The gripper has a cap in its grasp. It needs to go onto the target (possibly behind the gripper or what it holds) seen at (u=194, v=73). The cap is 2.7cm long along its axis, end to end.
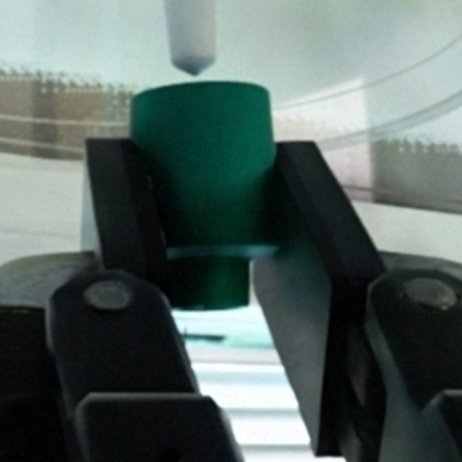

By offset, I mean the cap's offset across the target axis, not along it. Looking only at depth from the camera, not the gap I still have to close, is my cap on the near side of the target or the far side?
It's on the far side.
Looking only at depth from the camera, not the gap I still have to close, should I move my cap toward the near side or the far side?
Toward the near side.
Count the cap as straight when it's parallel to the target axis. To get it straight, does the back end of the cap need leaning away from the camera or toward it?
Toward the camera
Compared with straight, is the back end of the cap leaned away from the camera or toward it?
Away from the camera
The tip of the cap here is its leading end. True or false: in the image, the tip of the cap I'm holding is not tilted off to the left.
True
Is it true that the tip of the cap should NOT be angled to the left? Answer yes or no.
no
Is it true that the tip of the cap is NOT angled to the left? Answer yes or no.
yes
